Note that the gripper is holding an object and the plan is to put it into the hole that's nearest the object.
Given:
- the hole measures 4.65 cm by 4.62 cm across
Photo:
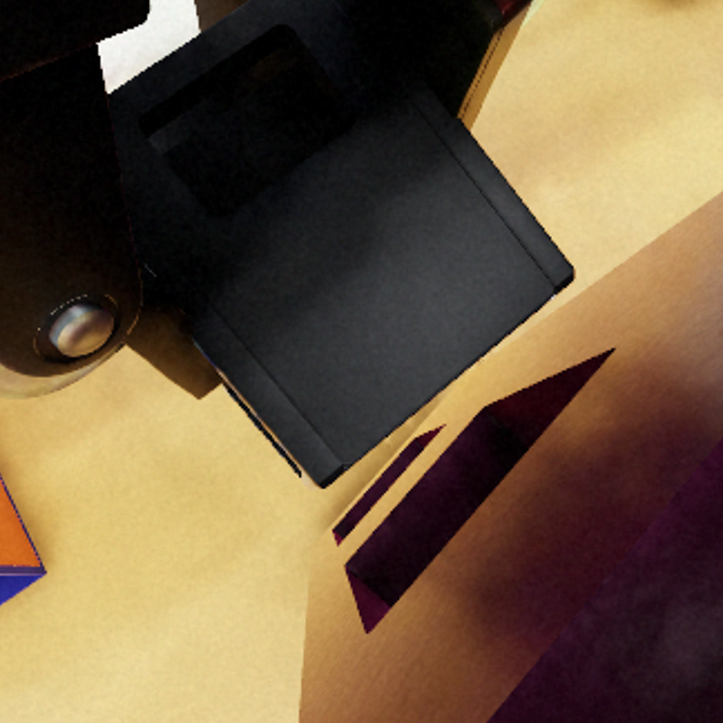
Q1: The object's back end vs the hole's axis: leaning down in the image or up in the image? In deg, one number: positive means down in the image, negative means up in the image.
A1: -8
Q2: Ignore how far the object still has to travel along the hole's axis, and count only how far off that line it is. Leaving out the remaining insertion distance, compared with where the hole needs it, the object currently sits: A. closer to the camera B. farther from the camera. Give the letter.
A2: B
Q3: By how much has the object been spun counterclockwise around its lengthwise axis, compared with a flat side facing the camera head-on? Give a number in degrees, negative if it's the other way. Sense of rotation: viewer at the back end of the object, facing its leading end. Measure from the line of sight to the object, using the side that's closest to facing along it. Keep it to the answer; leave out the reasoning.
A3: 17
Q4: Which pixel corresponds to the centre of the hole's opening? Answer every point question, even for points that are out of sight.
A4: [443, 485]
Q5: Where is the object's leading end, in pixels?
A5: [414, 410]
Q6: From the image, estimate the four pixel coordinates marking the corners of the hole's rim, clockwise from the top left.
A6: [483, 406], [619, 345], [366, 636], [343, 565]
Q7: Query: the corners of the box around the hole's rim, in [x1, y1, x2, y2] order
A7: [343, 345, 619, 636]
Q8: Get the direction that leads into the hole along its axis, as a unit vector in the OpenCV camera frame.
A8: [0.74, 0.67, 0.07]
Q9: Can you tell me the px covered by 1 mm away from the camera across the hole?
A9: 1.2
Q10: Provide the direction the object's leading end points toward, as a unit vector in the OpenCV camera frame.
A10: [0.64, 0.77, 0.06]
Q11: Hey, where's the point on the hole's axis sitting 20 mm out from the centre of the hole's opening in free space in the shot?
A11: [354, 404]
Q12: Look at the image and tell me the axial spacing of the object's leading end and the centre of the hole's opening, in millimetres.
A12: 11.8 mm
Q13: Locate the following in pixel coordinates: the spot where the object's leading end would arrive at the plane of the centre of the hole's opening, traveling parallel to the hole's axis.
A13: [464, 455]
